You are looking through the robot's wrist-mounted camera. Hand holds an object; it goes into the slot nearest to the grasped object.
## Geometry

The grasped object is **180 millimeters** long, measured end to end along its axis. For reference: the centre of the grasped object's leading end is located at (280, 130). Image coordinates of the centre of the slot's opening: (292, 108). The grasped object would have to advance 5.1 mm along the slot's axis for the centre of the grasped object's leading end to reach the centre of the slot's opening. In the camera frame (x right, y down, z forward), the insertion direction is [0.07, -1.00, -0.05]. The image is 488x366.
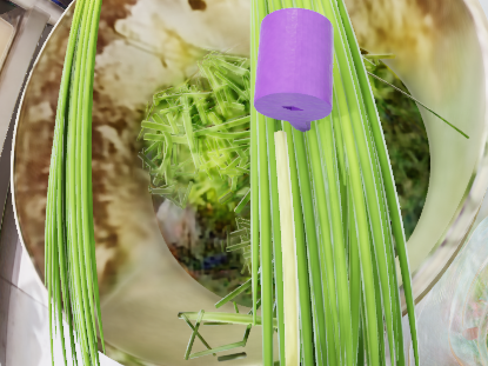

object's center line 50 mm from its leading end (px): (286, 281)
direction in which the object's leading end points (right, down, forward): [-0.03, -1.00, 0.04]
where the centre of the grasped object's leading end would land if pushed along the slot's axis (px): (280, 116)
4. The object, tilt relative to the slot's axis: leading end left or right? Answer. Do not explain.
left
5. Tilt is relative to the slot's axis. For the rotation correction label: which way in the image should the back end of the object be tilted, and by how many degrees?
Left, 6°
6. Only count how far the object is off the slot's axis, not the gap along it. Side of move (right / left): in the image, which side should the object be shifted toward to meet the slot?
Right
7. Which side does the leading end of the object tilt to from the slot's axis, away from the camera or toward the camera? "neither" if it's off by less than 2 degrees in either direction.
away
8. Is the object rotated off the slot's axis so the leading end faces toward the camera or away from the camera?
away
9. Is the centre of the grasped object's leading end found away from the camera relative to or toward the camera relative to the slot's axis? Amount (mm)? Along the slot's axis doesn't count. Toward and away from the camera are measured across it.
away, 7.9 mm
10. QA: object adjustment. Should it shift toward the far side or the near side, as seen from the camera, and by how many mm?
Near side, 7.9 mm
